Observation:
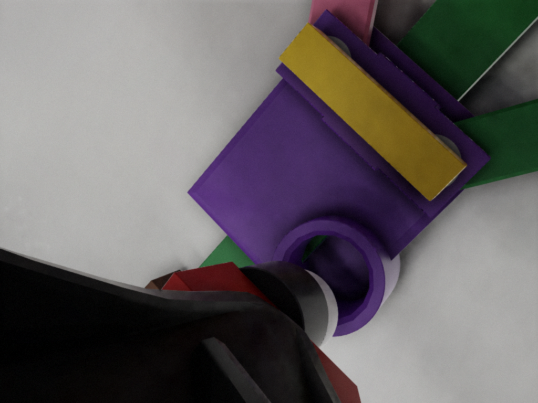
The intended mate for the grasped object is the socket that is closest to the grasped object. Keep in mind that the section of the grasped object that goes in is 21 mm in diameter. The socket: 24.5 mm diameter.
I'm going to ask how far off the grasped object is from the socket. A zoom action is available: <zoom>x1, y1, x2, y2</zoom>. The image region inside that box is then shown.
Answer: <zoom>230, 193, 440, 403</zoom>
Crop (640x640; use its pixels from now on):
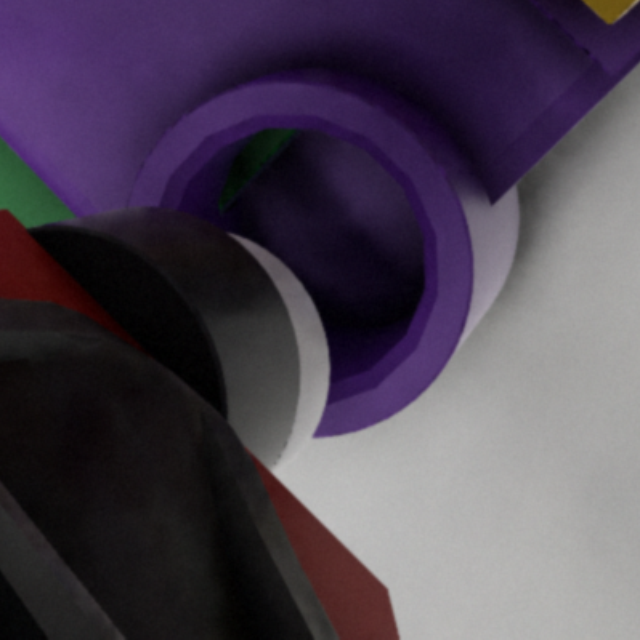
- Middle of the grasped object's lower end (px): (212, 356)
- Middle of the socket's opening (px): (290, 260)
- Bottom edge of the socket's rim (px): (289, 400)
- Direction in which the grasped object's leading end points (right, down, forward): [0.40, 0.00, 0.92]
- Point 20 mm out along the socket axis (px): (227, 308)
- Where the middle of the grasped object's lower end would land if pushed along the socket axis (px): (296, 288)
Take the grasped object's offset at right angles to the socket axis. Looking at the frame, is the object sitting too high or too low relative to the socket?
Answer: Too low
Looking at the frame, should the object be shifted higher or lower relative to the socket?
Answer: Higher
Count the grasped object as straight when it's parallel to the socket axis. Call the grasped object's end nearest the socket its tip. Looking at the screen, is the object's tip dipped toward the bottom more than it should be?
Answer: Yes
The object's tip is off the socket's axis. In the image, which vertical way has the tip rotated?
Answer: Down
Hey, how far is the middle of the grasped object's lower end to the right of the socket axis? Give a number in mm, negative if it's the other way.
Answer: 0.5
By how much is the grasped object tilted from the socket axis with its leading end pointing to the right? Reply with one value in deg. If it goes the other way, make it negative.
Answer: 3
